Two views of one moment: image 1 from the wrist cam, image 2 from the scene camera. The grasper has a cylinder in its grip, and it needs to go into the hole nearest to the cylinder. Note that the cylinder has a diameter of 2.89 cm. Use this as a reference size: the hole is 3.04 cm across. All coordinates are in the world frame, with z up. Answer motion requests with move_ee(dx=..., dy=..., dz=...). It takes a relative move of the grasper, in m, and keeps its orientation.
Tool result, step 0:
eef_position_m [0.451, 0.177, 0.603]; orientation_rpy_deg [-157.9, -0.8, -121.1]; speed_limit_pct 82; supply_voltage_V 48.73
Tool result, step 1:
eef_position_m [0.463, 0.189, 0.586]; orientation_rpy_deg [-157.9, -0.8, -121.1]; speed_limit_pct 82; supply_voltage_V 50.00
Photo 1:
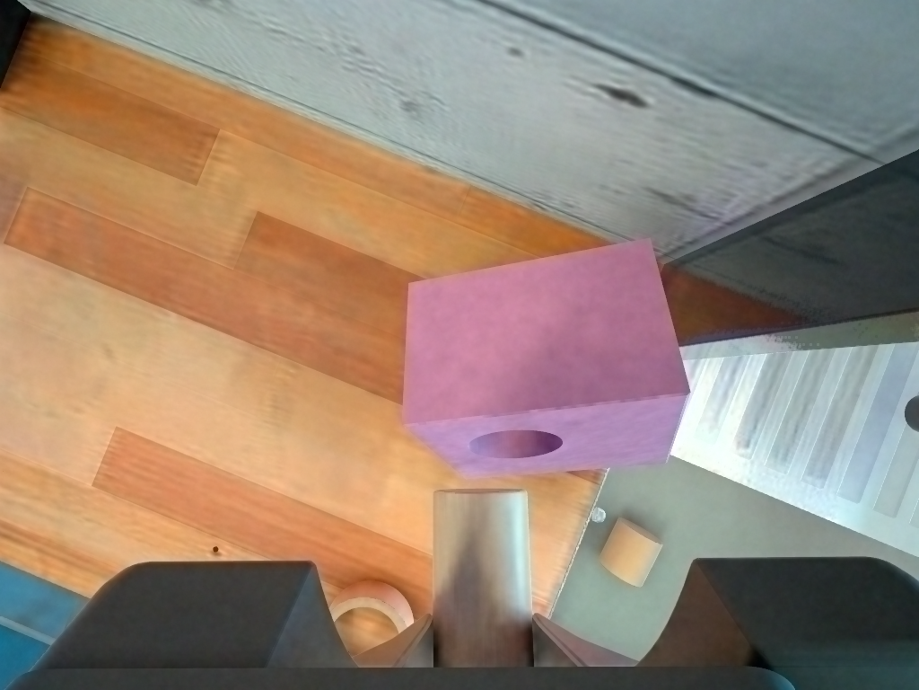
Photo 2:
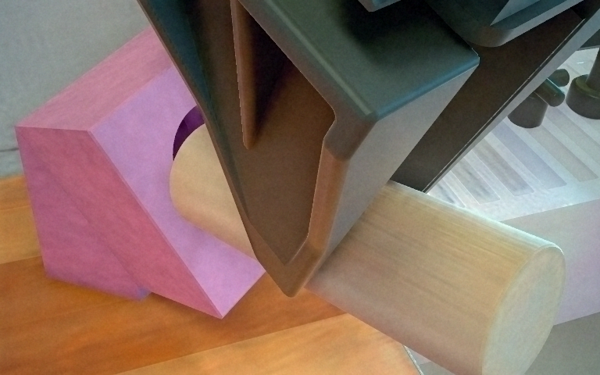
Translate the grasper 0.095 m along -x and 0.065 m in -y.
move_ee(dx=-0.095, dy=-0.065, dz=0.000)
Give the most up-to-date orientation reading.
[-157.9, -0.8, -121.1]
